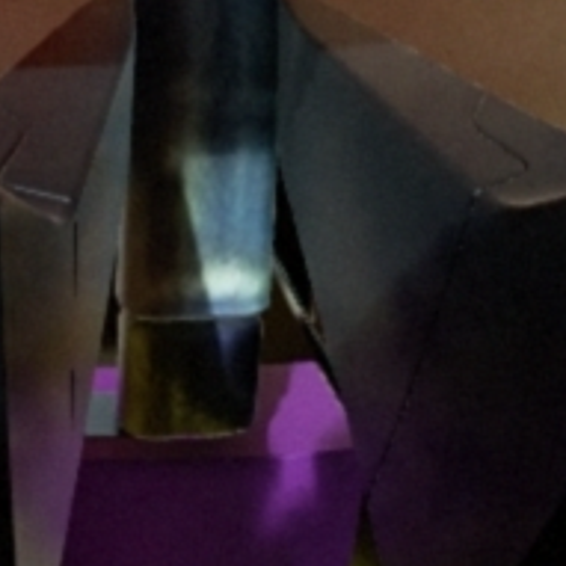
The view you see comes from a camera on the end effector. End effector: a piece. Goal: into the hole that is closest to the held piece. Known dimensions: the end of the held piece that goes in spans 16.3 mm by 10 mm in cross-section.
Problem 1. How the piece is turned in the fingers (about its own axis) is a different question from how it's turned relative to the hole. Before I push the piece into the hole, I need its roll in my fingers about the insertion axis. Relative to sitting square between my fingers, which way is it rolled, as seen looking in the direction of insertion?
Counterclockwise
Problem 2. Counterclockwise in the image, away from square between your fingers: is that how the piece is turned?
Yes
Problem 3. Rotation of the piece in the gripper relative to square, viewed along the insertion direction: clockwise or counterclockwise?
Counterclockwise
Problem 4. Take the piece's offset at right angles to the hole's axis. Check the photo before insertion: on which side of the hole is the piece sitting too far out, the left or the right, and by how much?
The right, 7.0 mm
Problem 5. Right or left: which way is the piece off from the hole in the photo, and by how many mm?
Right, 7.0 mm
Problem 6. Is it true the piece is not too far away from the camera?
Yes
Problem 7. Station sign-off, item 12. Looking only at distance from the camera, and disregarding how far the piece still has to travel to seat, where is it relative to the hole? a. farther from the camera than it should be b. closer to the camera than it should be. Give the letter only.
b
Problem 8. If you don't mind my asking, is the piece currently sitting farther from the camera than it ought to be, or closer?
closer
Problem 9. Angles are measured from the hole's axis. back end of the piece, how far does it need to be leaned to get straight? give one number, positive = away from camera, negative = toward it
-3°
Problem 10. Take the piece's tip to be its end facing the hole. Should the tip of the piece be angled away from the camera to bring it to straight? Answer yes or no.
yes
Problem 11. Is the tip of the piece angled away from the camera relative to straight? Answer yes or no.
no
